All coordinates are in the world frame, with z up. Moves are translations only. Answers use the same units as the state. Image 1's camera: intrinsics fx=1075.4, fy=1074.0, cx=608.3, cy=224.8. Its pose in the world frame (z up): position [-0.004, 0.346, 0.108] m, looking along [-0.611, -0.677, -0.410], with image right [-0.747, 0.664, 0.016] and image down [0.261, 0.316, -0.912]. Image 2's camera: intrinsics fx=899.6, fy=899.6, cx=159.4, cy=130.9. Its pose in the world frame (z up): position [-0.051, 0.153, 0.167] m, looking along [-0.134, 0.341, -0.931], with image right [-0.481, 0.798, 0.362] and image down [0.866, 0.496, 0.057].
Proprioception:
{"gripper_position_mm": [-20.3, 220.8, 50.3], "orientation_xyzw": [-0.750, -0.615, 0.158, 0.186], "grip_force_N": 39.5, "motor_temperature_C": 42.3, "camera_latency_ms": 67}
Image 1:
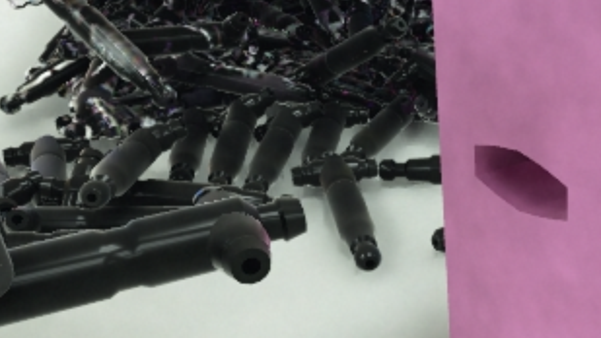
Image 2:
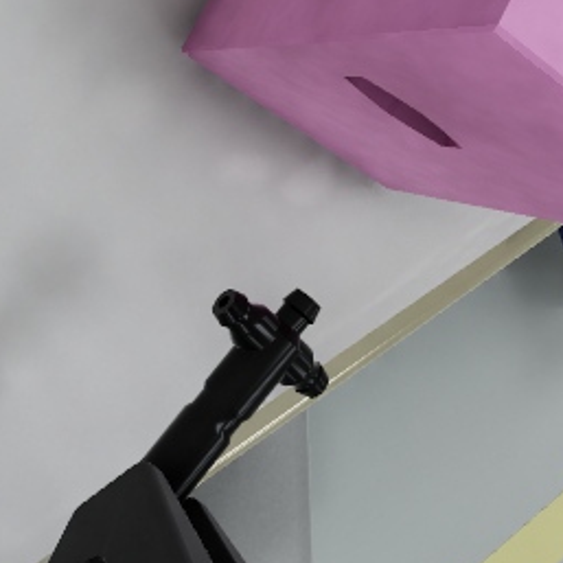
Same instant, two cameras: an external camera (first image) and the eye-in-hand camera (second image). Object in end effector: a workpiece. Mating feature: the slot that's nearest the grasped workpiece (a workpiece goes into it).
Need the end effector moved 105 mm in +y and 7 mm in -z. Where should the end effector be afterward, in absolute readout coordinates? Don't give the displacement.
[-20.3, 325.8, 43.3]
